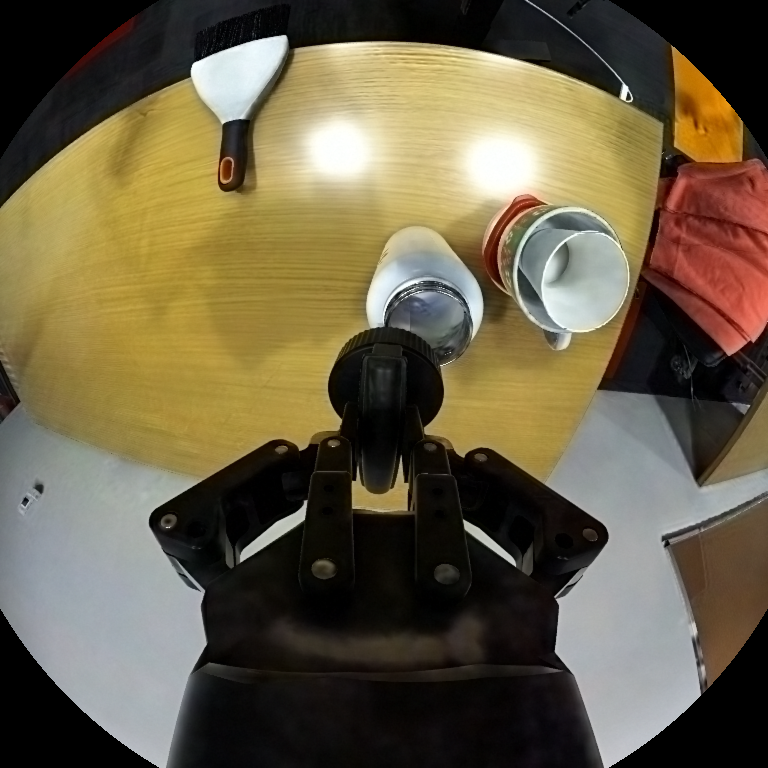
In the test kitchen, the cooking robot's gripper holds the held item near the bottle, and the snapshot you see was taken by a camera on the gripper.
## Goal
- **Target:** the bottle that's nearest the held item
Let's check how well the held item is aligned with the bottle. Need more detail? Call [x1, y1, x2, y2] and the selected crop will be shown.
[260, 240, 500, 480]
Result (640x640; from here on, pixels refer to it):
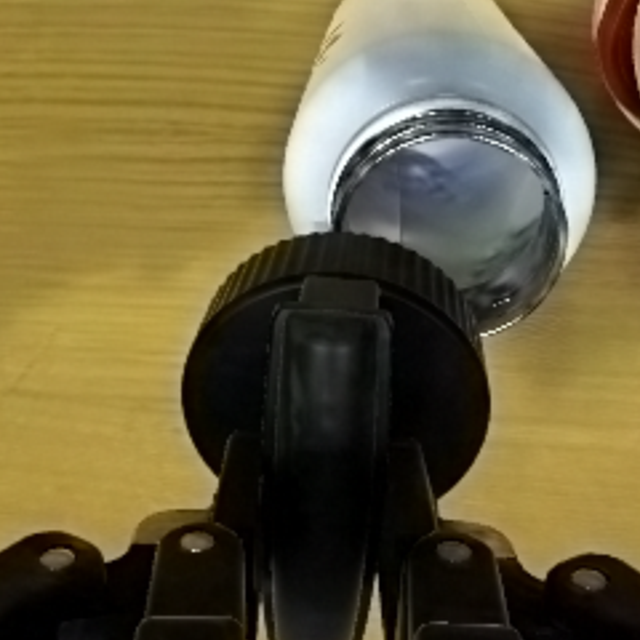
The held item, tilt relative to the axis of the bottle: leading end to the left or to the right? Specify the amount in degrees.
0.3° right
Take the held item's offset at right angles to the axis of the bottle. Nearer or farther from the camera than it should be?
farther
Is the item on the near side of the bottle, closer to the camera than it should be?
No
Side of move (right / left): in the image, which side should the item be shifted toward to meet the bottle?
Right
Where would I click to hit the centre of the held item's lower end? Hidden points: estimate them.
(340, 360)
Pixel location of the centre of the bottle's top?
(451, 244)
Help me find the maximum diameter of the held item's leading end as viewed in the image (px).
281
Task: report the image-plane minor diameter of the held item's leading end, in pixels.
239
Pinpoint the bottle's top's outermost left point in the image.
(331, 245)
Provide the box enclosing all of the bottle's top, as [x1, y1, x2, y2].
[333, 131, 566, 343]
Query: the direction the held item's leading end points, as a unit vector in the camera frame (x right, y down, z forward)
[0.07, -0.56, 0.83]
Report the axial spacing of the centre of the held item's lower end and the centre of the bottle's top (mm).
20
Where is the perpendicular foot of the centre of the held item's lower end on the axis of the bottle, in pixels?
(457, 282)
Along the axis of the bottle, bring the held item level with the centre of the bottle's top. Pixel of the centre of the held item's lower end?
(344, 317)
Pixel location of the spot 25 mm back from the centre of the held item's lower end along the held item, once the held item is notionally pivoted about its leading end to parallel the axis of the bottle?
(333, 425)
